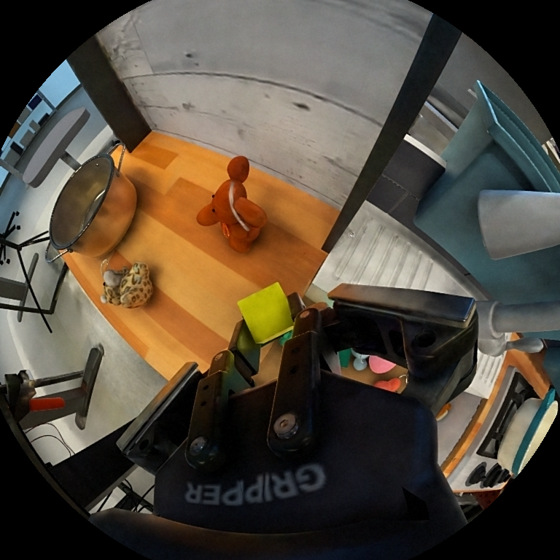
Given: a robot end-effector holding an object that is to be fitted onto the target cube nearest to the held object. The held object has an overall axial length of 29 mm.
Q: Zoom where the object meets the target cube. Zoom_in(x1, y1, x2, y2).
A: zoom_in(230, 260, 360, 390)
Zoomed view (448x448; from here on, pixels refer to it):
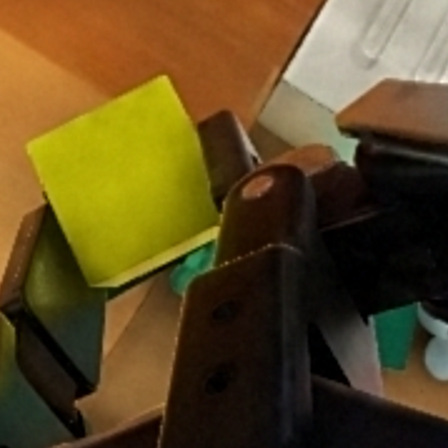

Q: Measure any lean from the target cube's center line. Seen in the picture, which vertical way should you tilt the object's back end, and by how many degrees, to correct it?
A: Down, 7°

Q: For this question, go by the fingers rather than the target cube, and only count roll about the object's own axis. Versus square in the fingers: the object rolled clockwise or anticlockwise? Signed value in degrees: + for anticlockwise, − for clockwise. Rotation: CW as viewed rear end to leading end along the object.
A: 0

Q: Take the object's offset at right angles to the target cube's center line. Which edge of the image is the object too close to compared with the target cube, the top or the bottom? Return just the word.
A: top

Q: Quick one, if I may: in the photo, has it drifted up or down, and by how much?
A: Up, 4 mm

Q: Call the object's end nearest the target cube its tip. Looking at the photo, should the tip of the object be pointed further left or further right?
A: It should be pointed further left.

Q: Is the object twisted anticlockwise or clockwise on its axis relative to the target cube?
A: clockwise

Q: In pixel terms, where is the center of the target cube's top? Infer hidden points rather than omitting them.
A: (127, 217)

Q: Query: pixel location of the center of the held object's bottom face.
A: (146, 198)

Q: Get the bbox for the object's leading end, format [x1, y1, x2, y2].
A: [59, 110, 236, 287]

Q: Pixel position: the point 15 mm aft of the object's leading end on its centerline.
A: (137, 189)

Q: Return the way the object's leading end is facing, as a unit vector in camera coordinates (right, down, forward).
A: [0.08, 0.29, 0.95]

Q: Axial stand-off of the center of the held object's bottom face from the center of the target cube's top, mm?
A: Hard to tell from nearly end-on: about 2 to 20 mm. A side view would help.

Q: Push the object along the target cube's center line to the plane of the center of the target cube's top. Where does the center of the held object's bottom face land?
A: (147, 198)

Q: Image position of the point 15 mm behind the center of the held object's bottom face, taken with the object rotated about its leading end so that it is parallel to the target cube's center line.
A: (142, 198)
